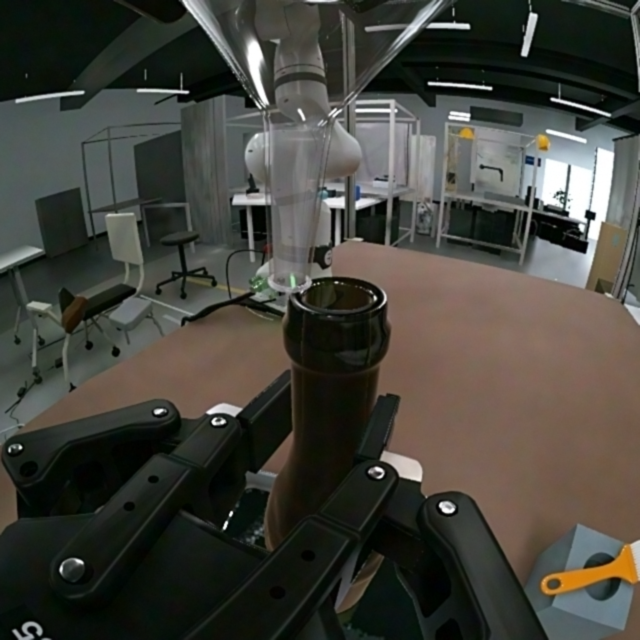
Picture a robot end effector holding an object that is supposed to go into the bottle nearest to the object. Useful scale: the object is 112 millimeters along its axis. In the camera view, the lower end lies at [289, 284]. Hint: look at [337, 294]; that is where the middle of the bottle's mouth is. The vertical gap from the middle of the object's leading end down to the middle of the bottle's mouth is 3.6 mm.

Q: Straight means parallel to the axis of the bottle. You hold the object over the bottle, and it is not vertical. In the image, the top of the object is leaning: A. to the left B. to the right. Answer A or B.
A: B

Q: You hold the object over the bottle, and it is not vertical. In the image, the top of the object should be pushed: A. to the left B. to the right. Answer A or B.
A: A

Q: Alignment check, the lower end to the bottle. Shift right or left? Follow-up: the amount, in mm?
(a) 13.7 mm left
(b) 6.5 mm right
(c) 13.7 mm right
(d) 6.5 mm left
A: c

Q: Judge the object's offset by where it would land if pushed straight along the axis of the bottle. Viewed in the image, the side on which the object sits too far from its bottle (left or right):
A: Left

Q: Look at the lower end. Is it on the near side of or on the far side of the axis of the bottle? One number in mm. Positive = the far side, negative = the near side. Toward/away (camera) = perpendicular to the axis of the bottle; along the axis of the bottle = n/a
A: -0.6

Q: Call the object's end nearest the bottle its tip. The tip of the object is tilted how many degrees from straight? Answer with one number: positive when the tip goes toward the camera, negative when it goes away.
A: -2.9°

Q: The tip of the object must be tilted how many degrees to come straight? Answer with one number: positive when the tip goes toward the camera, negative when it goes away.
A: +2.9°
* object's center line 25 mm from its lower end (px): [293, 194]
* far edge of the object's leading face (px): [291, 275]
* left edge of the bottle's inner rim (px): [302, 294]
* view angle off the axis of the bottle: 66.0°
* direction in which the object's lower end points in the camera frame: [-0.08, 0.85, 0.52]
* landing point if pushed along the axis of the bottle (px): [290, 295]
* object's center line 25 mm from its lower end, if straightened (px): [286, 194]
